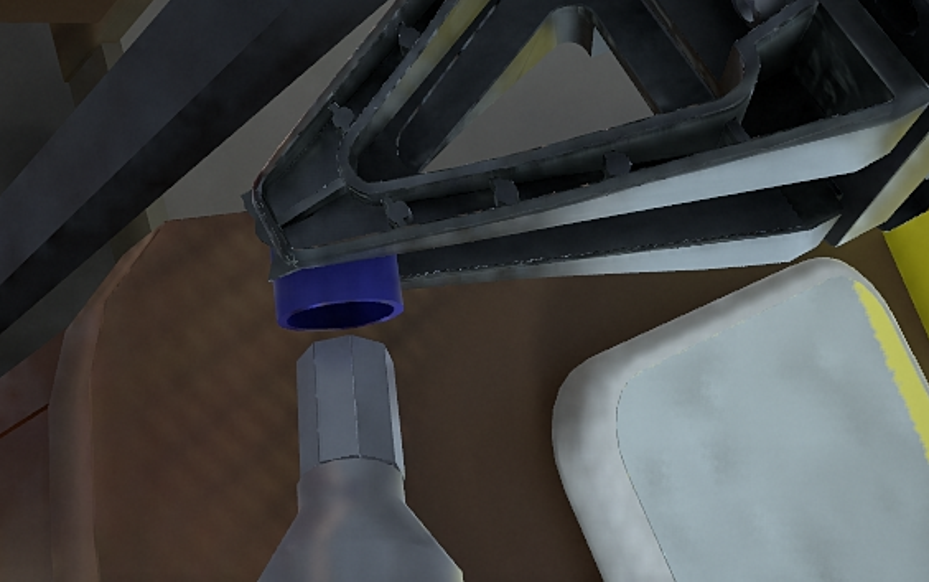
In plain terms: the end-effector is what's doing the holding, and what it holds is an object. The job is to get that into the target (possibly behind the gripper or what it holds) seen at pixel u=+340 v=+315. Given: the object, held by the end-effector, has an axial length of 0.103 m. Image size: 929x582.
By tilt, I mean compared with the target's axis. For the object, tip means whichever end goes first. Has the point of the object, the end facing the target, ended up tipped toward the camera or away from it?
Away from it
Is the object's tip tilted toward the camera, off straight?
No.
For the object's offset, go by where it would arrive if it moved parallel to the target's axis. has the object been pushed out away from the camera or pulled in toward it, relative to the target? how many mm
pushed out away from the camera, 4.5 mm
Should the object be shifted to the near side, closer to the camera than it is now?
Yes
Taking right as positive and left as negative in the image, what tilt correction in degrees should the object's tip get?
-2°
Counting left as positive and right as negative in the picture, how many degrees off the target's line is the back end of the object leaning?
2°
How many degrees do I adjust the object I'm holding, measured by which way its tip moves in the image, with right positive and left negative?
-2°
